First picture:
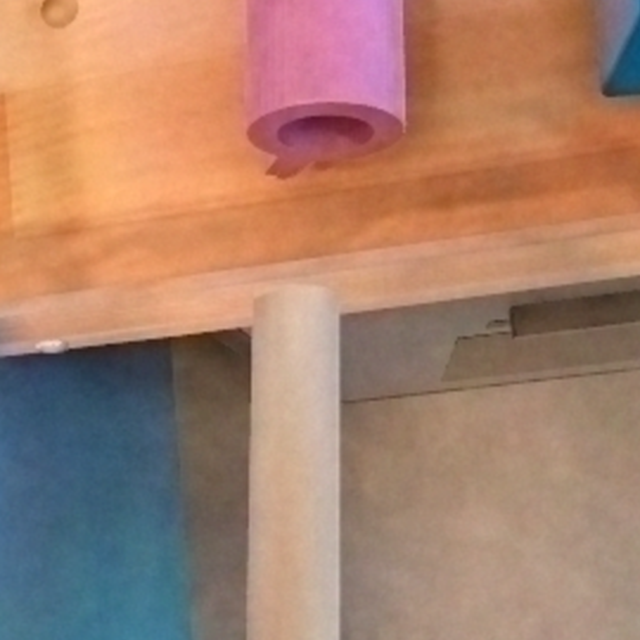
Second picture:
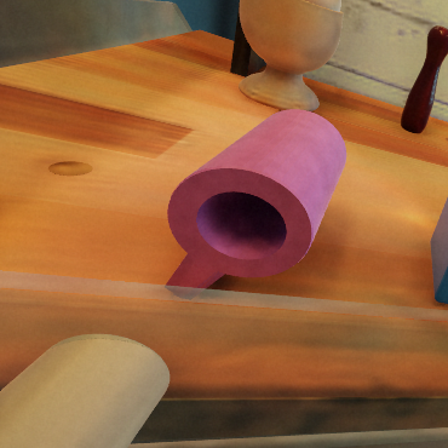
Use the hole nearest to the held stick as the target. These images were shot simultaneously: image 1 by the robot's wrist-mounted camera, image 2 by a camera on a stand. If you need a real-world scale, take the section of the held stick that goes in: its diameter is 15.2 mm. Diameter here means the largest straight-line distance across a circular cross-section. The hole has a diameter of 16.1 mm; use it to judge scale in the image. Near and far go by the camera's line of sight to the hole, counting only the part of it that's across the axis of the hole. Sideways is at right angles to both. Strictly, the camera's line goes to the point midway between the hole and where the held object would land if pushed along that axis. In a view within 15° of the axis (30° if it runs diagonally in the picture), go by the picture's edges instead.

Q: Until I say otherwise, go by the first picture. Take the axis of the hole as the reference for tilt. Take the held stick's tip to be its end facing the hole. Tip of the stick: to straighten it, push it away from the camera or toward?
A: Toward

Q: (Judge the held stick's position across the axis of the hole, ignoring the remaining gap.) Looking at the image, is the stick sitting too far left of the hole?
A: Yes

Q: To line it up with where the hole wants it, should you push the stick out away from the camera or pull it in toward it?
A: Pull in
